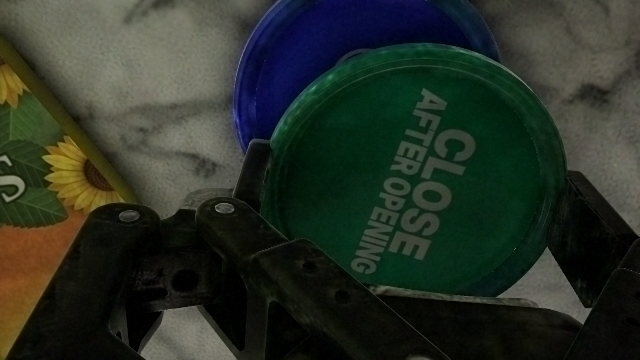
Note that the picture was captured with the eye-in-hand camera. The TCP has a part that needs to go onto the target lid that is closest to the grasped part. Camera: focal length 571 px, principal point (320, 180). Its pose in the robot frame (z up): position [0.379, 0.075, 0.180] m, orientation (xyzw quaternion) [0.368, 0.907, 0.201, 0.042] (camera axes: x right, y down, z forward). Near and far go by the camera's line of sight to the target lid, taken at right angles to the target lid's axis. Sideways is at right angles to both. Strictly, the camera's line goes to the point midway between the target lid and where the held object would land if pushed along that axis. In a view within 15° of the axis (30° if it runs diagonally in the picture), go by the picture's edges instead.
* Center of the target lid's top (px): (371, 111)
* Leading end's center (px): (410, 191)
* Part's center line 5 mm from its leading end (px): (412, 199)
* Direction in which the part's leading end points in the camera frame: [0.01, -0.44, 0.90]
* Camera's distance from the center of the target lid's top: 18.1 cm
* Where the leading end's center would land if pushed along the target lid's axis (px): (396, 164)
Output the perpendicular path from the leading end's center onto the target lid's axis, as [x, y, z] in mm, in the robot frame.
[-6.2, -19.2, 0.0]
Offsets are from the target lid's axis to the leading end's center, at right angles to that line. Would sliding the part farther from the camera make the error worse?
Yes
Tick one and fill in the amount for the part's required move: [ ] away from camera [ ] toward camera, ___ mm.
Toward camera, 20.2 mm
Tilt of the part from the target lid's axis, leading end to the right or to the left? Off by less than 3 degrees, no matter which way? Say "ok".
Right
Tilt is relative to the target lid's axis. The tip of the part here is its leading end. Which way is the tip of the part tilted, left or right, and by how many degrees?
Right, 5 degrees
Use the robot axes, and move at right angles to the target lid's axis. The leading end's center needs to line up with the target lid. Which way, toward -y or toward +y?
-y
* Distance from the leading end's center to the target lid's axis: 20.2 mm
